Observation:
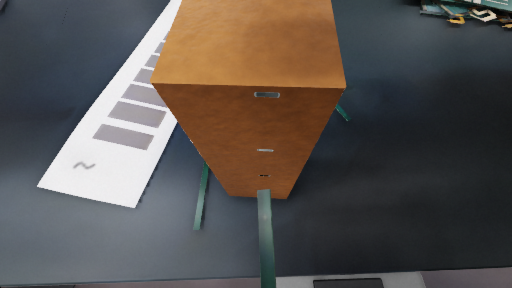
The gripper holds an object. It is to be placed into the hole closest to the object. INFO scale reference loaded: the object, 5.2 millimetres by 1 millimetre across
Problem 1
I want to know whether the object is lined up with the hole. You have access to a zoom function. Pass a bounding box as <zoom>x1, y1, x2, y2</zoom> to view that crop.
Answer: <zoom>200, 110, 370, 280</zoom>
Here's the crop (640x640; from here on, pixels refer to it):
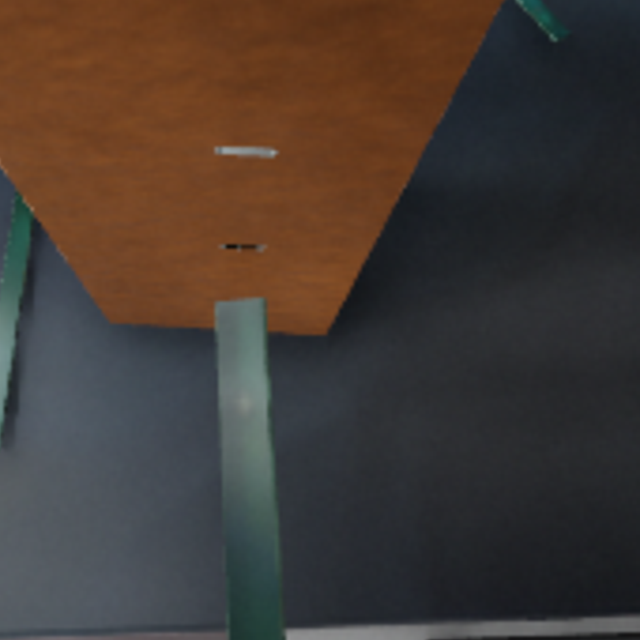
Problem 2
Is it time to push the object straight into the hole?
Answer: Not yet. Swing the object's tail end 5° to the left and 7° nearer to the camera, pivoting on its leading end. Roll it 23° clockwise, as seen from its tail end. Then guide it straight in.
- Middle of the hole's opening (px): [246, 151]
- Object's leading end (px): [240, 300]
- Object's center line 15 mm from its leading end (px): [248, 468]
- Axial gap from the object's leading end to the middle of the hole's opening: 16.1 mm
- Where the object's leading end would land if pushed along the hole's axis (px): [247, 151]
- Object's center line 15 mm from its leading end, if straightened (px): [232, 468]
